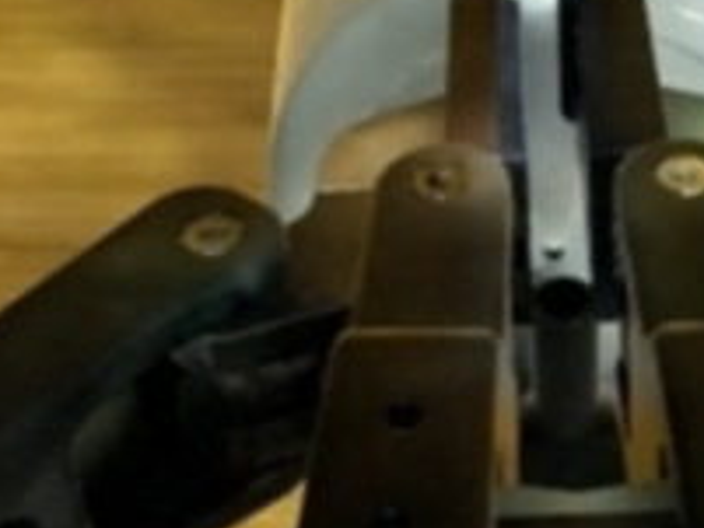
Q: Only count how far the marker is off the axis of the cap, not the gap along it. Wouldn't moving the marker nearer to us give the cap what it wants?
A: No
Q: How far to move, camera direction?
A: 8 mm away from the camera.
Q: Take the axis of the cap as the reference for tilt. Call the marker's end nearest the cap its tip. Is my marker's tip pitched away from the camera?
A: Yes.
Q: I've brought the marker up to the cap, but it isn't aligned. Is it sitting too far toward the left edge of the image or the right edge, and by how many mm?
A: The left edge, 1 mm
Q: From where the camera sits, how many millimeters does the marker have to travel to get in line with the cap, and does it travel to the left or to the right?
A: 1 mm, to the right
